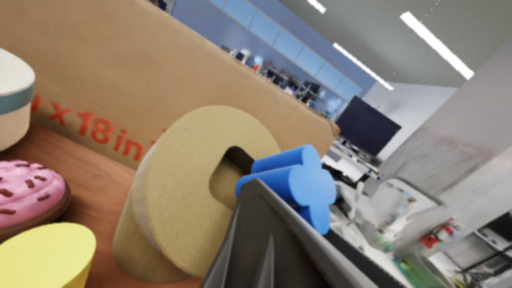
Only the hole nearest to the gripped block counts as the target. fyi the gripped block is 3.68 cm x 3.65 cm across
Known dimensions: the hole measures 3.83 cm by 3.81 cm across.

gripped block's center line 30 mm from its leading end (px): (299, 187)
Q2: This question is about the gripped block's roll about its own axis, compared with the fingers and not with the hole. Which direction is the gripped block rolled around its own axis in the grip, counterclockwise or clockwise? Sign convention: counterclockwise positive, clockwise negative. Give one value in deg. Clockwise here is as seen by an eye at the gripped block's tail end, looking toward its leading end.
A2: -24
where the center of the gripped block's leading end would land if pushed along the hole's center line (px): (256, 191)
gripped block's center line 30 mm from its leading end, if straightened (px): (300, 188)
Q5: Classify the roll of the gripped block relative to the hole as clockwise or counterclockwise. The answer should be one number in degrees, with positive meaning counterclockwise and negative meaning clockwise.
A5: -15
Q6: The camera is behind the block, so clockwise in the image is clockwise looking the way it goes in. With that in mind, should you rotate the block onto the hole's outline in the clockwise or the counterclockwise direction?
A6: Rotate it in the counterclockwise direction.
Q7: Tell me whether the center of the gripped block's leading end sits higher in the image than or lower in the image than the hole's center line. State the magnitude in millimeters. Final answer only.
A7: lower, 9.0 mm
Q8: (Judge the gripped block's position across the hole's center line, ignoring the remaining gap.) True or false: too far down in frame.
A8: True
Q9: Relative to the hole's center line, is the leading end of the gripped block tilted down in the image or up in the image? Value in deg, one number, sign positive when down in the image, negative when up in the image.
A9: 1
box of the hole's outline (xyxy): [201, 140, 267, 222]
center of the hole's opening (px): (240, 179)
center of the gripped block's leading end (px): (262, 191)
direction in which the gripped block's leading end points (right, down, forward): [-0.66, 0.28, 0.70]
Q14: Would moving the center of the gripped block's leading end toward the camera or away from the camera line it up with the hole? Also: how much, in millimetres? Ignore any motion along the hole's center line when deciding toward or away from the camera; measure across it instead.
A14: toward, 12.9 mm
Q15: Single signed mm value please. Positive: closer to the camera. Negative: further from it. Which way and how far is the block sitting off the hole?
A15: -12.9
